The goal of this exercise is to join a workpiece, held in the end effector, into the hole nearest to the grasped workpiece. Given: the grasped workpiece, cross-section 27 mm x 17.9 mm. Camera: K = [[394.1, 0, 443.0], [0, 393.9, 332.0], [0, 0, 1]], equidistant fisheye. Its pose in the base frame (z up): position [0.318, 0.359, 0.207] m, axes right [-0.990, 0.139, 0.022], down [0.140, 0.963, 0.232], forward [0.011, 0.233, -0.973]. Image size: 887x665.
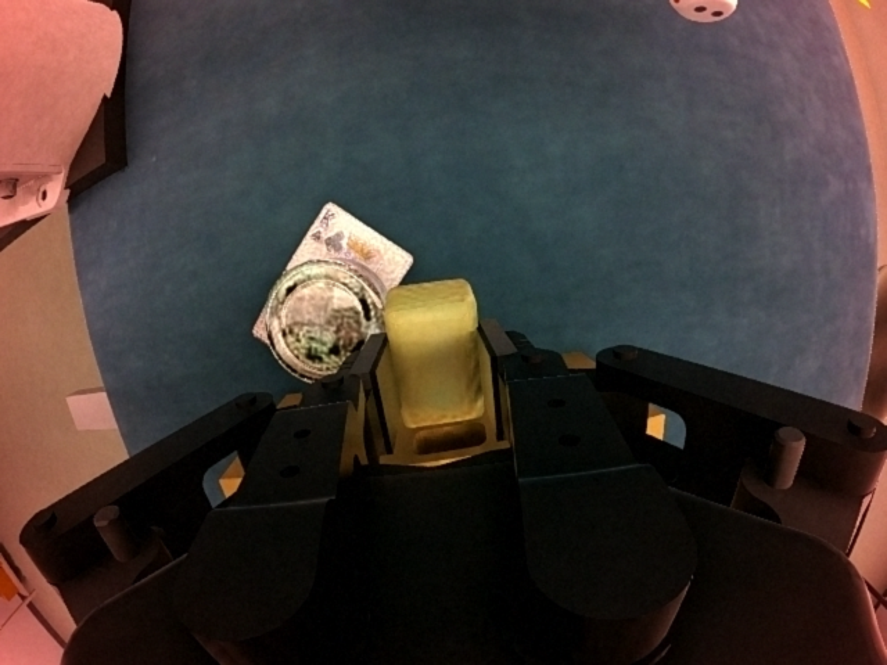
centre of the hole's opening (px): (449, 438)
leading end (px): (444, 413)
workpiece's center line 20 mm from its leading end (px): (436, 359)
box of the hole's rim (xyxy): [412, 422, 486, 455]
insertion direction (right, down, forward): [0.14, 0.96, 0.23]
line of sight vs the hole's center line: 61°
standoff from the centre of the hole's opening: 16 mm
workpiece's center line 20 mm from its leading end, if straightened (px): (435, 356)
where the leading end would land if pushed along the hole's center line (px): (451, 454)
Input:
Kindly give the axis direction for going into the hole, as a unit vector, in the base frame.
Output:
[0.00, 1.00, 0.00]
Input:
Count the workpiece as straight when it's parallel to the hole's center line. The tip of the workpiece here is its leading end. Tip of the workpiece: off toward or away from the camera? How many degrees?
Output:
Away, 10°
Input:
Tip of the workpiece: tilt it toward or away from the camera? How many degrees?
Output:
Toward, 10°
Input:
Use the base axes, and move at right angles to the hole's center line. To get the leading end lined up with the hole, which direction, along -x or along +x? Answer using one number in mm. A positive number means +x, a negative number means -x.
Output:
0
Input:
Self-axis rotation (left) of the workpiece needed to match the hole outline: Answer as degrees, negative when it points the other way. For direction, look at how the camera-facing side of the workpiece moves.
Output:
-1
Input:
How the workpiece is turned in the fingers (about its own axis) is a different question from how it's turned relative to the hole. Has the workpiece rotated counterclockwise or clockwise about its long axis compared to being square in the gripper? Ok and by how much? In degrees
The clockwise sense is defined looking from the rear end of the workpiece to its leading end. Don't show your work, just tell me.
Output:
1° counterclockwise
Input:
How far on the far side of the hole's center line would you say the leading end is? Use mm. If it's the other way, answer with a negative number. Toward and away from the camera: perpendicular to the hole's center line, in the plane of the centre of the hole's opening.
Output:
-12
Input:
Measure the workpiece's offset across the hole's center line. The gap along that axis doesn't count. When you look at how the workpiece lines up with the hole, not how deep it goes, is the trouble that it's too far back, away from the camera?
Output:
No
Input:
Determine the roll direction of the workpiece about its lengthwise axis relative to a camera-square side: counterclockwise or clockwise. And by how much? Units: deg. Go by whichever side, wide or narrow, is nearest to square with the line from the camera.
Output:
1° clockwise
